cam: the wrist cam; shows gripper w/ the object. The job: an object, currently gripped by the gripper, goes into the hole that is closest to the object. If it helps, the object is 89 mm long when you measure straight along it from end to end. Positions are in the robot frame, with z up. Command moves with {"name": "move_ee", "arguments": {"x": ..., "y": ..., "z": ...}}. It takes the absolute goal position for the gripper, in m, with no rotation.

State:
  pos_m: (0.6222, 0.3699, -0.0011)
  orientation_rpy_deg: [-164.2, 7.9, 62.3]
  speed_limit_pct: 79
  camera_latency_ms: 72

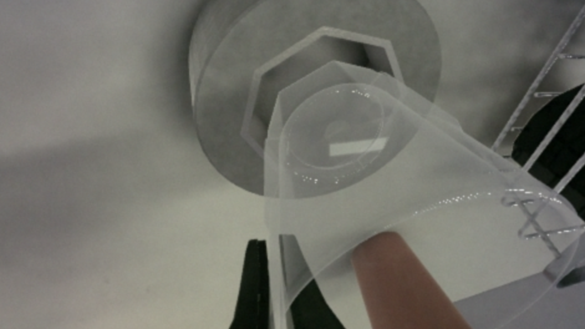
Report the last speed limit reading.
79%
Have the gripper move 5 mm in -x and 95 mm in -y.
{"name": "move_ee", "arguments": {"x": 0.6172, "y": 0.2749, "z": -0.0011}}
